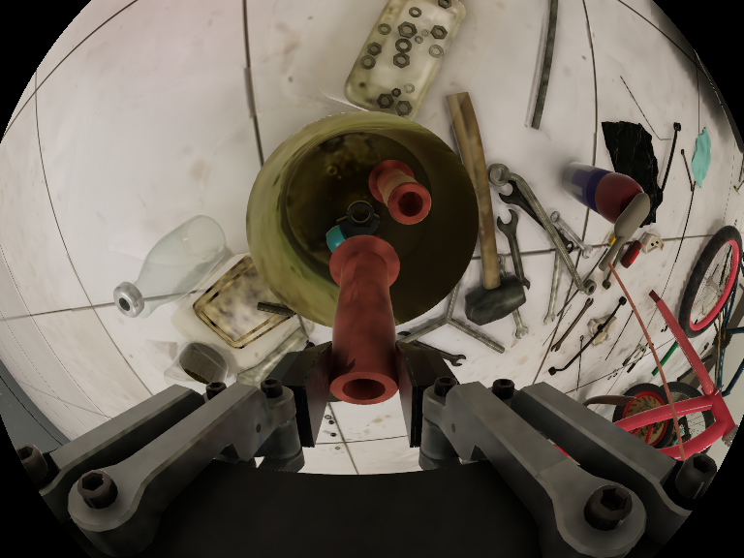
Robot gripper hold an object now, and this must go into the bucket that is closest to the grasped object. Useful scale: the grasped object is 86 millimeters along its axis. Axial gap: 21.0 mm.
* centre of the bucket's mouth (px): [364, 236]
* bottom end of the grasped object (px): [364, 265]
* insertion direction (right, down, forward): [-0.07, -0.50, 0.87]
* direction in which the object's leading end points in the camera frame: [-0.02, -0.60, 0.80]
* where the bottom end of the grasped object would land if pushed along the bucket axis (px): [363, 251]

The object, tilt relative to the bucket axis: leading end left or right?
right

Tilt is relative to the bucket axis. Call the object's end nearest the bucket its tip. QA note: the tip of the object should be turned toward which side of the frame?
Left

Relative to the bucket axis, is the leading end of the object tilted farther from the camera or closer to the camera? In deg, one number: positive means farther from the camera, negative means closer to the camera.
-6

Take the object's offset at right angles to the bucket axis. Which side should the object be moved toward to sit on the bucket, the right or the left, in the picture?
right

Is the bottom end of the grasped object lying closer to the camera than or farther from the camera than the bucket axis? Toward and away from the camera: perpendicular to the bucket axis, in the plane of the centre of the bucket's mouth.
farther

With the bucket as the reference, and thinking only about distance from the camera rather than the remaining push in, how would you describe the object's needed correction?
Closer to the camera
